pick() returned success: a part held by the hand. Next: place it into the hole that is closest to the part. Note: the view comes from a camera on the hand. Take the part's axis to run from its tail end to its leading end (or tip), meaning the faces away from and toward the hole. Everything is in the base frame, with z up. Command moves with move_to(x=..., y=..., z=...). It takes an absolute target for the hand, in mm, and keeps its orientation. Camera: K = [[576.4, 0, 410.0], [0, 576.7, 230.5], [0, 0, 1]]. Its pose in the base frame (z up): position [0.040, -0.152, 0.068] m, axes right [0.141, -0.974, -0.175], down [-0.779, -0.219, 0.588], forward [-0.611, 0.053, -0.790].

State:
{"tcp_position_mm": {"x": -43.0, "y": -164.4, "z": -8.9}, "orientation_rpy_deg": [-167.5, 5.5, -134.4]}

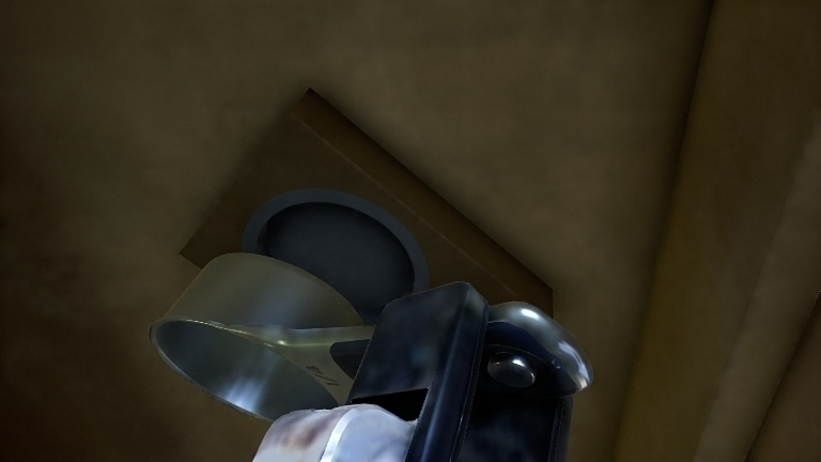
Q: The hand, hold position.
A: move_to(x=-43.0, y=-164.4, z=-8.9)
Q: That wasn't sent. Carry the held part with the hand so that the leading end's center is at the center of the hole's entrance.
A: move_to(x=-49.0, y=-171.6, z=-36.0)
